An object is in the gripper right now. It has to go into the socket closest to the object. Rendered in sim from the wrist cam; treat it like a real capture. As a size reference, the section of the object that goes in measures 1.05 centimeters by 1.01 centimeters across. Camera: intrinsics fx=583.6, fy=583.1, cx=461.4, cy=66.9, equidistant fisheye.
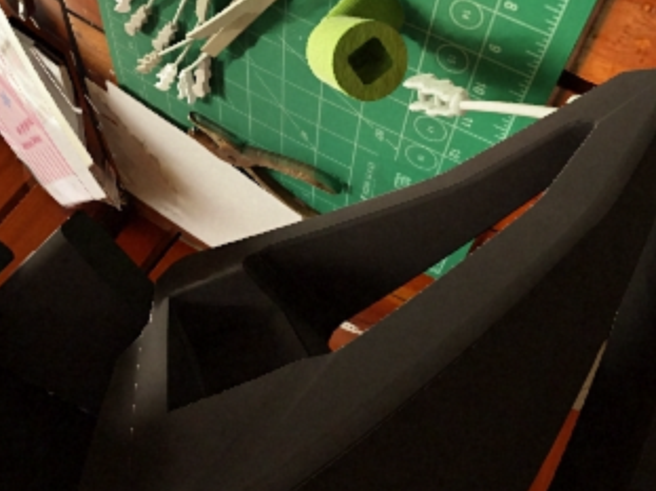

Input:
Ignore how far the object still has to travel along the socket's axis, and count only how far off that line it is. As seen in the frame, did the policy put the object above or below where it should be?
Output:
Below

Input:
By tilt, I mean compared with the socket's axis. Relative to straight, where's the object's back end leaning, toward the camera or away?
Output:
It's leaning toward the camera.

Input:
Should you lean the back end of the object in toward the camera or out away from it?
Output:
away

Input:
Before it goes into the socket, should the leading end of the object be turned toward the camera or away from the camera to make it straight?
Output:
toward

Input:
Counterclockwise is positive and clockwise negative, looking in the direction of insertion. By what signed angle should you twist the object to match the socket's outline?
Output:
+22°

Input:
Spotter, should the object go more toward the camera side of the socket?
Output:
Yes

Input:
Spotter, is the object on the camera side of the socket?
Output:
No
